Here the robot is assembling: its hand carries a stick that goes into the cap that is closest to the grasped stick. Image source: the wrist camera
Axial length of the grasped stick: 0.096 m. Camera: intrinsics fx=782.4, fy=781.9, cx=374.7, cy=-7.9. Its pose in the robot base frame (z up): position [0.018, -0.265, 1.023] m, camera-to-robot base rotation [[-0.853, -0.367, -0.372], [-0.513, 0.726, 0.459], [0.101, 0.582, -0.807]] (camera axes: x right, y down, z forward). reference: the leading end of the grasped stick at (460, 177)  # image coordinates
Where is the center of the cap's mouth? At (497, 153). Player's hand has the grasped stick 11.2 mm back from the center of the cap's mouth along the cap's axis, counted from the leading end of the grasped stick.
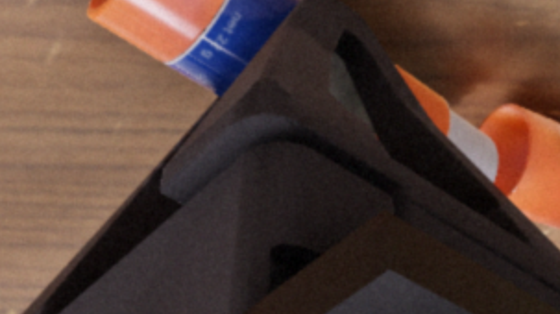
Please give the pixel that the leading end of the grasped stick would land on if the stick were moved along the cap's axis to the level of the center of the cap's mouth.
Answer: (497, 189)
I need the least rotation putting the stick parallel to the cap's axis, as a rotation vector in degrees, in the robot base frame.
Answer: [0, -3, 13]
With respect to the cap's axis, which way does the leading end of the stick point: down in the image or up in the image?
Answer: down
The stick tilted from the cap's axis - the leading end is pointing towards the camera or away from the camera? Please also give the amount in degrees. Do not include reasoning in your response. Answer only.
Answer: 6° away
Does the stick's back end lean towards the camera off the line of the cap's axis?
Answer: yes
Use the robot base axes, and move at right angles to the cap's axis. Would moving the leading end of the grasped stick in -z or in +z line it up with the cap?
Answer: -z
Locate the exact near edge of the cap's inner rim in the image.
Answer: (525, 162)
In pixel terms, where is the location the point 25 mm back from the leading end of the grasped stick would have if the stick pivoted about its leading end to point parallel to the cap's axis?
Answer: (374, 147)
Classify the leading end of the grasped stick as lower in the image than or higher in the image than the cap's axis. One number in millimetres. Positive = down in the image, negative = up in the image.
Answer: +9
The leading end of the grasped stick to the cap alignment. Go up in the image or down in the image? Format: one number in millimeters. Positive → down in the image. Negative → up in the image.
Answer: -9
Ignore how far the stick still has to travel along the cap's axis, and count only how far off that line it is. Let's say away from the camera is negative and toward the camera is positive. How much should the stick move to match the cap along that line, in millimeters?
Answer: -5 mm
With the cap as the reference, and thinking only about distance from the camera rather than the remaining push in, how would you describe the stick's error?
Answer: Closer to the camera than the target
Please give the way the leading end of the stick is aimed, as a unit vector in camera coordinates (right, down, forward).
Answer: [0.72, 0.54, 0.42]
